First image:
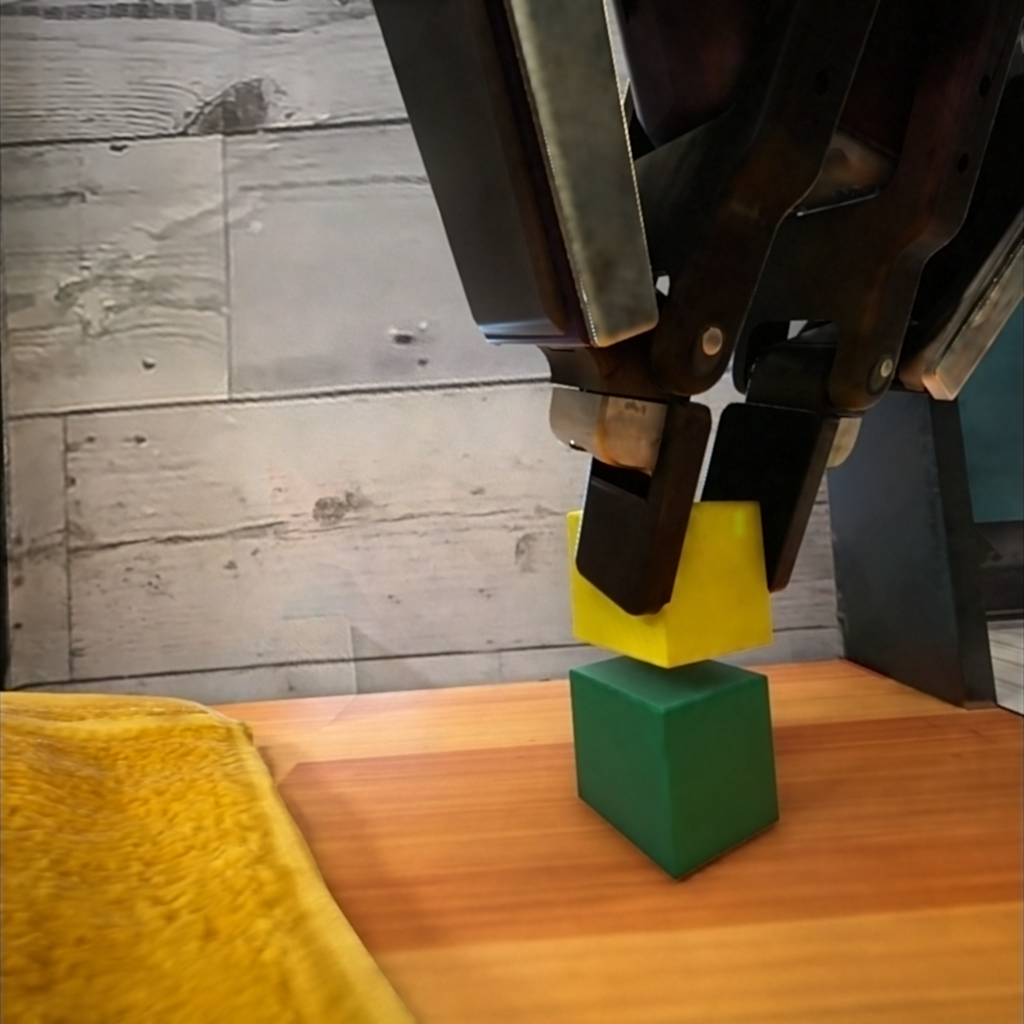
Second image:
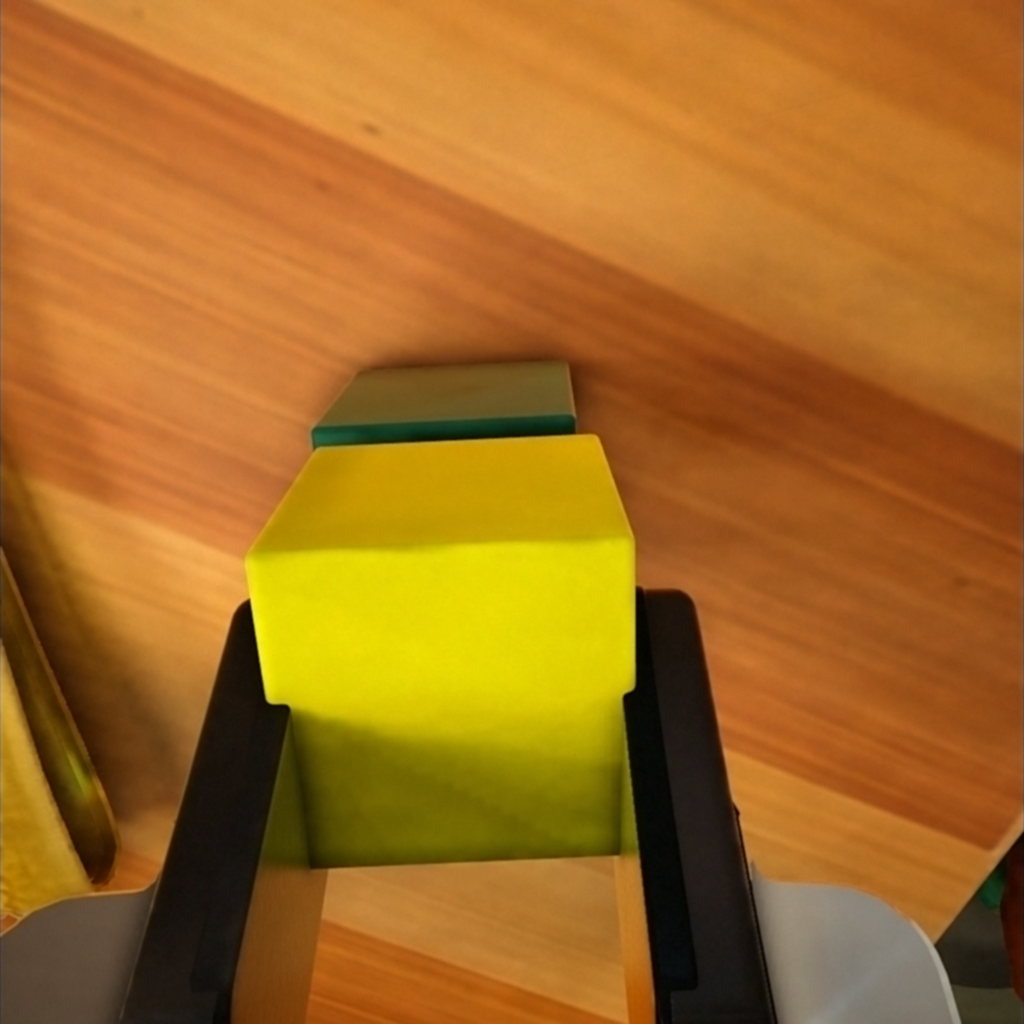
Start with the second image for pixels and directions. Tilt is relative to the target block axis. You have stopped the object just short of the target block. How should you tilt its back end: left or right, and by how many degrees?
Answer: Left, 2°
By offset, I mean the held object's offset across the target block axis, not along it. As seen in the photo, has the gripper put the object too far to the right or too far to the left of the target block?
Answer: It has put it too far to the right.
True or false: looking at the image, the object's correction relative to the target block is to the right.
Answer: False
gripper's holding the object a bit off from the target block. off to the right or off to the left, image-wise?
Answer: to the right
